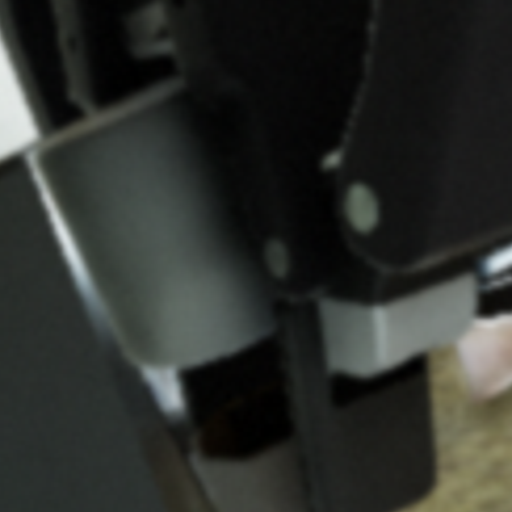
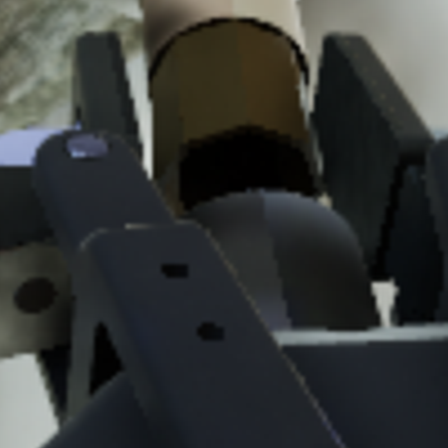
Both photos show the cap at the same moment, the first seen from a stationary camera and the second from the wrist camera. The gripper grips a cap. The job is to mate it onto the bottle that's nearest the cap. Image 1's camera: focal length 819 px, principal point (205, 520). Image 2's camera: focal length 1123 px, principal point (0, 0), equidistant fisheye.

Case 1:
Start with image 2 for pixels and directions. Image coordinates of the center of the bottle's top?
(241, 191)
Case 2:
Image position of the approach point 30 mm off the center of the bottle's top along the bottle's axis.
(258, 351)
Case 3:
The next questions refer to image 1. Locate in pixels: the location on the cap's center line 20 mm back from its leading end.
(170, 196)
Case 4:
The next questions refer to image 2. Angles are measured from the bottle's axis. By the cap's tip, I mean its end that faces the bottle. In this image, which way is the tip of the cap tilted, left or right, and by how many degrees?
Left, 4 degrees
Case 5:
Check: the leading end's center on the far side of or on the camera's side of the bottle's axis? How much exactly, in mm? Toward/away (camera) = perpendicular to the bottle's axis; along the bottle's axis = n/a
Camera's side, 1.6 mm
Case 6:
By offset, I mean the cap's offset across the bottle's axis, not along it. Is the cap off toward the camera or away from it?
toward
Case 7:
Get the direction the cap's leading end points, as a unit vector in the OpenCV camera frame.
[0.02, -0.54, 0.84]
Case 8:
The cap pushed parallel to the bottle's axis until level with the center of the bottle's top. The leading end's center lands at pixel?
(237, 183)
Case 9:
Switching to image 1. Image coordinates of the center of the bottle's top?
(257, 420)
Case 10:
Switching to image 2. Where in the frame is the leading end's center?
(246, 269)
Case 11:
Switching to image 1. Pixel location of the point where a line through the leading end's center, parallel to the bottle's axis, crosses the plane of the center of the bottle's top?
(262, 414)
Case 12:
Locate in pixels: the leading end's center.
(220, 322)
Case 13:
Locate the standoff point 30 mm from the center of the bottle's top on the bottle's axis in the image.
(178, 249)
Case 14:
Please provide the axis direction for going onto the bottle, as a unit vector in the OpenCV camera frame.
[0.42, 0.78, 0.47]
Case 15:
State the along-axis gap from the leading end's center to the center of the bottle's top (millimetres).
17.0 mm
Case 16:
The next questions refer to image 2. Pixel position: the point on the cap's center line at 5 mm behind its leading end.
(251, 296)
